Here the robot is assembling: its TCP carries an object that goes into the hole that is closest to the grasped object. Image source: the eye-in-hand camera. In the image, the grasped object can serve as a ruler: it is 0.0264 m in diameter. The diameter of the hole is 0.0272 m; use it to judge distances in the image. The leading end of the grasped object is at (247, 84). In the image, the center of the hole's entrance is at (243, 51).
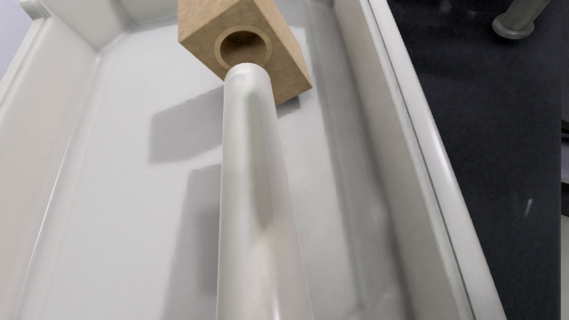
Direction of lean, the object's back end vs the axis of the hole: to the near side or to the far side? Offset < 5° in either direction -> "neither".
near side
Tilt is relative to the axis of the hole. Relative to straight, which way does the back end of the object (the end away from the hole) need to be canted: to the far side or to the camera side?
Far side
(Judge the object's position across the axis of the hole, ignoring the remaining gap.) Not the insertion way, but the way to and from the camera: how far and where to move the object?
6.8 mm closer to the camera
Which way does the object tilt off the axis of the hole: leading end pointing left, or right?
right
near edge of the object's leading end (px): (244, 62)
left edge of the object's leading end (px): (224, 86)
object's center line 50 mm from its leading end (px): (252, 145)
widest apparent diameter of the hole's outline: 47 px
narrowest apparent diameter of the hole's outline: 39 px
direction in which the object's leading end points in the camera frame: [-0.13, -0.74, 0.66]
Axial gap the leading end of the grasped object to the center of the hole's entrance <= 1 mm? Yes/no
no
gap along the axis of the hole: 18.9 mm
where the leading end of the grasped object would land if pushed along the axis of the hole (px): (244, 60)
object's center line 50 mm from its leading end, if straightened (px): (260, 160)
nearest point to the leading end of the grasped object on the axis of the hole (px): (247, 75)
